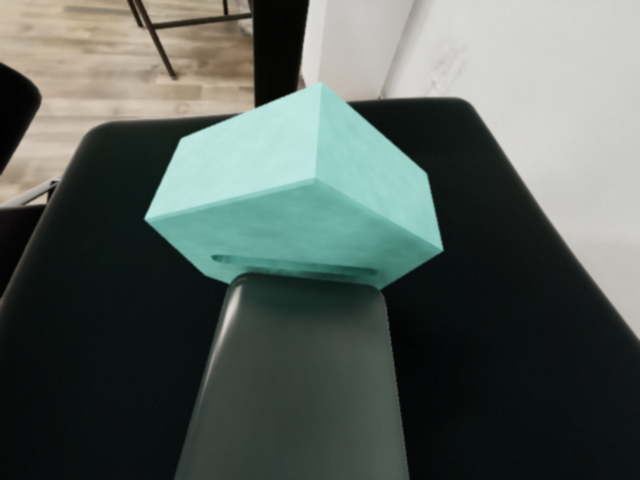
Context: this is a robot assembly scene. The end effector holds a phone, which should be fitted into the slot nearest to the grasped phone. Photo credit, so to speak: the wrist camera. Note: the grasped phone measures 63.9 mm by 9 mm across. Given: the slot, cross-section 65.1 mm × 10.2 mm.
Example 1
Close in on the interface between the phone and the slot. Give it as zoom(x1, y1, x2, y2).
zoom(190, 160, 510, 480)
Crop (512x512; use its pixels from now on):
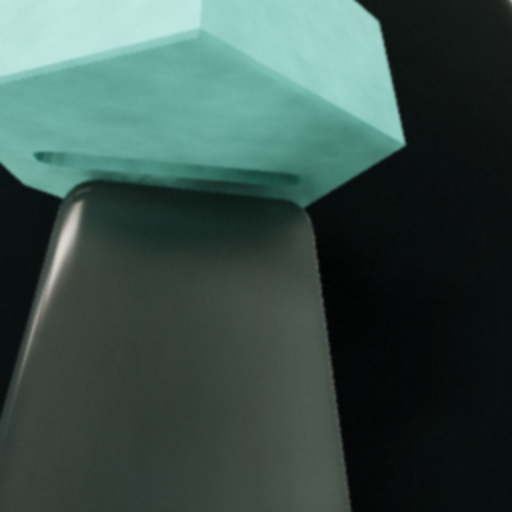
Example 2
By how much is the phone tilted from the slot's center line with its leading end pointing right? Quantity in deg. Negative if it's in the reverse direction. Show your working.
Leading end at [193, 191]
50 mm back along its center line: [177, 437]
If it were straight, that would be at [177, 429]
The difference has a component of 0.1 px right
At about 5.1 px/mm, that's 0.1 / 5.1 = 0.0 mm
Its tail end leans asin(0.0 / 50) = 0° that way
Answer: 0
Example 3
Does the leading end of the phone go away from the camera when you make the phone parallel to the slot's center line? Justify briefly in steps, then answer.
If it were straight, the phone would be seen about 74° from end-on
It's seen about 66° from end-on
Its tail end leans 74 - 66 = 8° toward the camera, so its leading end points away from the camera
Answer: No
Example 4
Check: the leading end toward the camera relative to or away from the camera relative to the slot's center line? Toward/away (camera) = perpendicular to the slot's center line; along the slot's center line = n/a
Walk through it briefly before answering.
Leading end at [193, 191], slot at [174, 170]
Gap along the axis ≈ 2.0 mm
Pushed straight in, it lands at [193, 184]
Its miss has a component of 12.6 px away from the camera
Scale that way ≈ 1.23 px/mm
Offset = 12.6 / 1.23 = 10.2 mm
Answer: Away
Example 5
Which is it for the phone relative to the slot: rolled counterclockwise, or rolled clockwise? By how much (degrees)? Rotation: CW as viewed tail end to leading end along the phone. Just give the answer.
Clockwise, 1°
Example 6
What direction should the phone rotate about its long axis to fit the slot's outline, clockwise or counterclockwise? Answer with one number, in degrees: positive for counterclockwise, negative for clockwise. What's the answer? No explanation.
1
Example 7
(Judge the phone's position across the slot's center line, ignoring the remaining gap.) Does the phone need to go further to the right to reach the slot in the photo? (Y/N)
N
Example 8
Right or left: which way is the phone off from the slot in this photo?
It's off to the right.
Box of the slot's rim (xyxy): [37, 152, 306, 185]
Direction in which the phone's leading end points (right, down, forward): [0.03, -0.83, 0.56]
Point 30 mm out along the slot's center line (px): [162, 308]
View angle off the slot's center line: 71°
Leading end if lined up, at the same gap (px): [174, 177]
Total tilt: 8°
